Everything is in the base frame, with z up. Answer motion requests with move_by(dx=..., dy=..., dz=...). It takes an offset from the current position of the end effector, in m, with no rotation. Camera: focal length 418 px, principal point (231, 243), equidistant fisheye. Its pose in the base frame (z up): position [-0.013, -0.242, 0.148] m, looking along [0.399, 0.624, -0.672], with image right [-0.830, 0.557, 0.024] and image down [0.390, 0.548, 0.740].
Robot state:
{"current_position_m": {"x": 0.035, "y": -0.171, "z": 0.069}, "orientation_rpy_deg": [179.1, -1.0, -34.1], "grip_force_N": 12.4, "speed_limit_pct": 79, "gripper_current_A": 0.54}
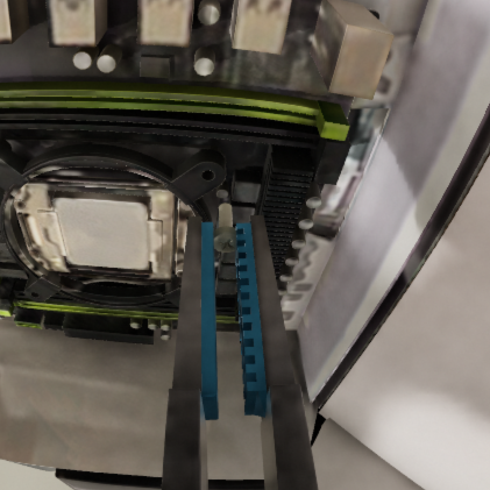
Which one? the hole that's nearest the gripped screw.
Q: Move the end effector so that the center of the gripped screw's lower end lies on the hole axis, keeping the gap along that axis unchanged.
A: move_by(dx=0.006, dy=-0.001, dz=0.000)
